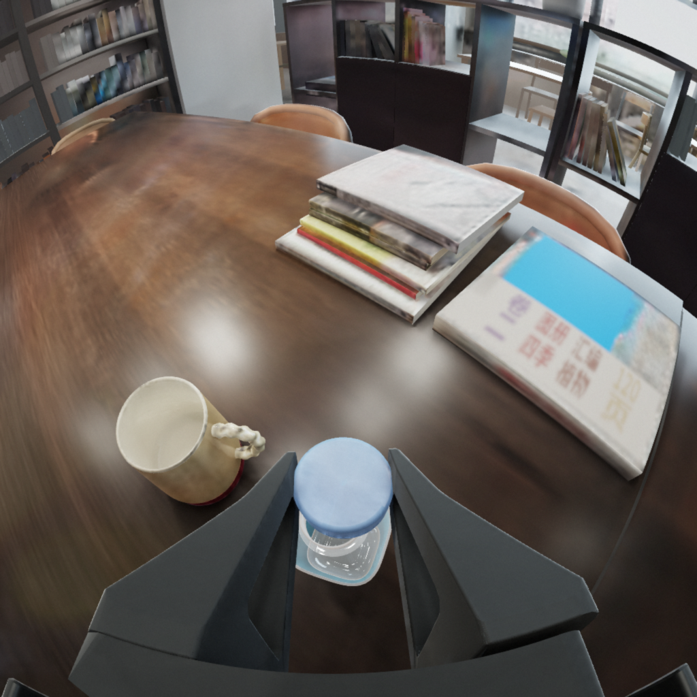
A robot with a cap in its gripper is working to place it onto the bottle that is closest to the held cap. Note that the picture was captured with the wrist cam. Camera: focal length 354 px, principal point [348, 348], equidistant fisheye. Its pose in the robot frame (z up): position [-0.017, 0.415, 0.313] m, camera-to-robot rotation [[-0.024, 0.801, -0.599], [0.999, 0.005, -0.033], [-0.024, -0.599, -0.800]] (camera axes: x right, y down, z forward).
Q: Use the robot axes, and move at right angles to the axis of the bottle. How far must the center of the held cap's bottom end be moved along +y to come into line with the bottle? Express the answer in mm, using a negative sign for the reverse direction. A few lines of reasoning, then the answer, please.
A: Move right ≈ -6.2 mm, along [-0.02, 1.00, 0.00]
Move down in the image ≈ 2.8 mm, along [1.00, 0.02, 0.00]
y: -6.2 × 1.0 + 2.8 × 0.02 = -6.1 mm
So: -6.1
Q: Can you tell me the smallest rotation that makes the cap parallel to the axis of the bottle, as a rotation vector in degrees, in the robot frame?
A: [1, 0, 0]
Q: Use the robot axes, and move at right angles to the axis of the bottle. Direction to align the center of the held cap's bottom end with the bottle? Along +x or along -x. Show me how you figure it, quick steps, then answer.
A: Move right ≈ -6.2 mm, along [-0.02, 1.00, 0.00]
Move down in the image ≈ 2.8 mm, along [1.00, 0.02, 0.00]
x: -6.2 × -0.02 + 2.8 × 1.0 = 2.9 mm
So: +x
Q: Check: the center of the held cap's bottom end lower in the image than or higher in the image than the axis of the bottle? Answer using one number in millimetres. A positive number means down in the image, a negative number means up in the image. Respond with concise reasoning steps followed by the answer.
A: Bottom at [344, 494], bottle at [331, 515]
Gap along the axis ≈ 27.1 mm
Pushed straight on, it lands at [346, 509]
Its miss has a component of 6.5 px up in the image
Scale that way ≈ 2.36 px/mm
Offset = 6.5 / 2.36 = 2.8 mm
So: -2.8
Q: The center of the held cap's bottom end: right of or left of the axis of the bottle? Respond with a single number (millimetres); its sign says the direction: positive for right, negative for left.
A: +6.2
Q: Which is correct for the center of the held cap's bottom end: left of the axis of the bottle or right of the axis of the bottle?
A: right
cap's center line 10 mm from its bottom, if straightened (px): [342, 487]
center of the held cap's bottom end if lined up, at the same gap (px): [325, 502]
